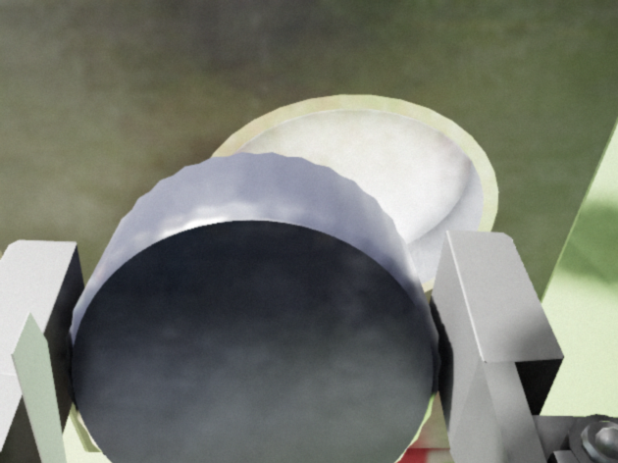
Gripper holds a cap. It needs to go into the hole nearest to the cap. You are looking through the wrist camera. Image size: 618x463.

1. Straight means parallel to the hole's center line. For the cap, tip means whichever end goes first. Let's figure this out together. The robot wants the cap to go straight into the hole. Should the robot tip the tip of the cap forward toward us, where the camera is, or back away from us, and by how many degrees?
Forward toward us, 22 degrees.
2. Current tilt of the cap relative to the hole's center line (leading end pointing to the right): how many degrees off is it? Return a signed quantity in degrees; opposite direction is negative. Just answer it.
-1
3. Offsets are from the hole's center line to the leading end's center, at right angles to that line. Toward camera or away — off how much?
12 mm toward the camera.
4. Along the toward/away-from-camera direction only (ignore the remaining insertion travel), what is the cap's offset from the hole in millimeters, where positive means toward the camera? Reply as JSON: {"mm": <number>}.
{"mm": 12}
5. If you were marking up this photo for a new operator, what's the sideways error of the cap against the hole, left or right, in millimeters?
Left, 13 mm
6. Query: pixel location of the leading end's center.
(259, 301)
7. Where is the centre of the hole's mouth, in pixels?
(345, 219)
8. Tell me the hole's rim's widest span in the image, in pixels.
276 px
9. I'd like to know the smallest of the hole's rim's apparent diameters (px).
195 px
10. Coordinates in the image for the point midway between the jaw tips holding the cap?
(259, 295)
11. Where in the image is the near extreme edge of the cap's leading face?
(249, 151)
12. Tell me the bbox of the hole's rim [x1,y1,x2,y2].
[207, 108, 482, 303]
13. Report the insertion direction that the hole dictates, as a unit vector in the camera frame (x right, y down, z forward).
[-0.03, -0.73, 0.68]
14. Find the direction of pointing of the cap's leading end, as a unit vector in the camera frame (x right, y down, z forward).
[-0.04, -0.41, 0.91]
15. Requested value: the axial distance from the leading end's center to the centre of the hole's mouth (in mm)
26 mm
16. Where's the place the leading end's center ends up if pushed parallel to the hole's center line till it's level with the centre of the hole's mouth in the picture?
(264, 167)
